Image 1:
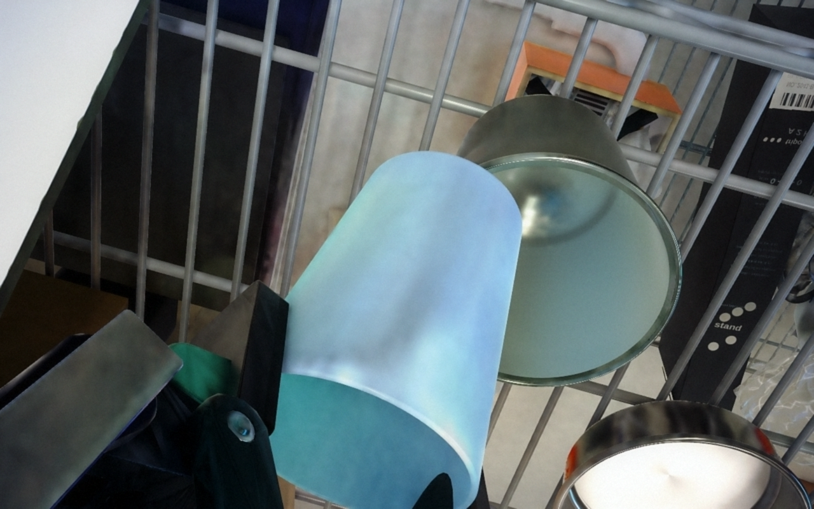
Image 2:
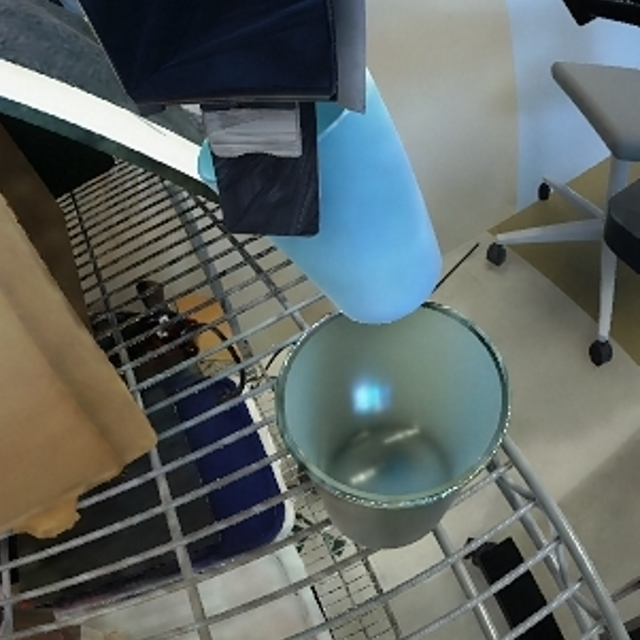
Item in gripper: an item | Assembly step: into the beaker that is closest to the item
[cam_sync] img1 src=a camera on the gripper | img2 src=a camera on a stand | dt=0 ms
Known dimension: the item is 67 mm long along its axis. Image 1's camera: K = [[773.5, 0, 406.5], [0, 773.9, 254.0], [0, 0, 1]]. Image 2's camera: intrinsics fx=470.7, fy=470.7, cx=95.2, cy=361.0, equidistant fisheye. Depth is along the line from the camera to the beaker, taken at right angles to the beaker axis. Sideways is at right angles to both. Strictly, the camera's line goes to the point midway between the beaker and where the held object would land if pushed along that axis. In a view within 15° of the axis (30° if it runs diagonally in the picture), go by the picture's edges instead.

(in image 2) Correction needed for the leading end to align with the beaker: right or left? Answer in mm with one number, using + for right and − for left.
1

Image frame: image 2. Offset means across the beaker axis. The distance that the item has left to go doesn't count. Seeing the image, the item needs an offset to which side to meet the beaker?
The right

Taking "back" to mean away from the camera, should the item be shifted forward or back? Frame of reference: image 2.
forward

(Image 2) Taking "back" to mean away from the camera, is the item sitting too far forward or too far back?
too far back

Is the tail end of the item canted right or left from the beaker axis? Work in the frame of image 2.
Left
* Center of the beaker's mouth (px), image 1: (537, 282)
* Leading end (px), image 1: (444, 211)
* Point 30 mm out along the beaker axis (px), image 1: (537, 353)
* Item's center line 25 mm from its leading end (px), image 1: (413, 288)
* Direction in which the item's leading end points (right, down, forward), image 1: [0.30, -0.72, 0.63]
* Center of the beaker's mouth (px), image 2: (393, 385)
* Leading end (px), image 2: (387, 275)
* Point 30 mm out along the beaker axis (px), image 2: (392, 312)
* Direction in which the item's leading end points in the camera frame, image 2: [0.72, 0.52, 0.46]
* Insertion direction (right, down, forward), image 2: [0.46, 0.63, 0.63]
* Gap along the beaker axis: 11 mm
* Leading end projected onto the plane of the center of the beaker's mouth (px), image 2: (389, 299)
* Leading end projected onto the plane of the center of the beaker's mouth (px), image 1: (448, 191)
